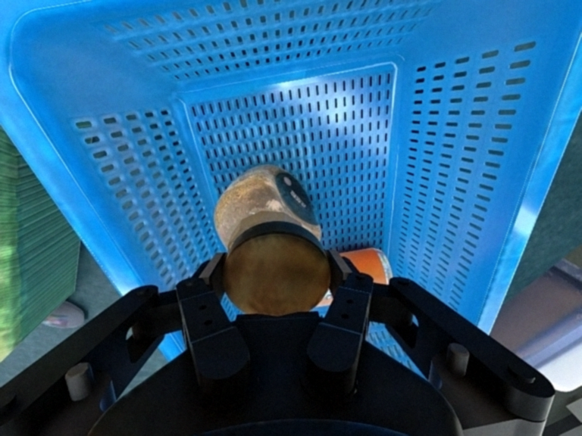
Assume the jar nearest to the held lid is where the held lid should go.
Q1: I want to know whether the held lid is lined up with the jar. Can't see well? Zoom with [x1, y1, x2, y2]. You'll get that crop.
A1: [190, 170, 360, 340]
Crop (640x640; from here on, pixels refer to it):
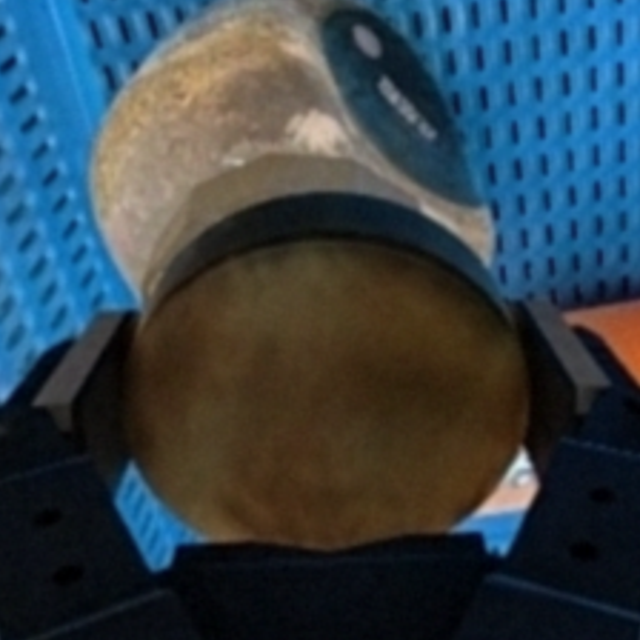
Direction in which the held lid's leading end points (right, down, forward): [-0.06, -0.39, 0.92]
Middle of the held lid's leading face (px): (327, 356)
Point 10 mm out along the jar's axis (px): (298, 362)
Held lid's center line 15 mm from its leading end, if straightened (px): (329, 416)
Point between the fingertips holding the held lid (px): (328, 356)
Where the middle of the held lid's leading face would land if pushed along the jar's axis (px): (327, 330)
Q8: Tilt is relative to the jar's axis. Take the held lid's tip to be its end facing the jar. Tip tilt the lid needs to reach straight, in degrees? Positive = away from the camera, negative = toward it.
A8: -5°
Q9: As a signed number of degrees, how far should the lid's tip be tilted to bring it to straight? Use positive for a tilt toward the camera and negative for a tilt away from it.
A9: +5°
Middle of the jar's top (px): (299, 326)
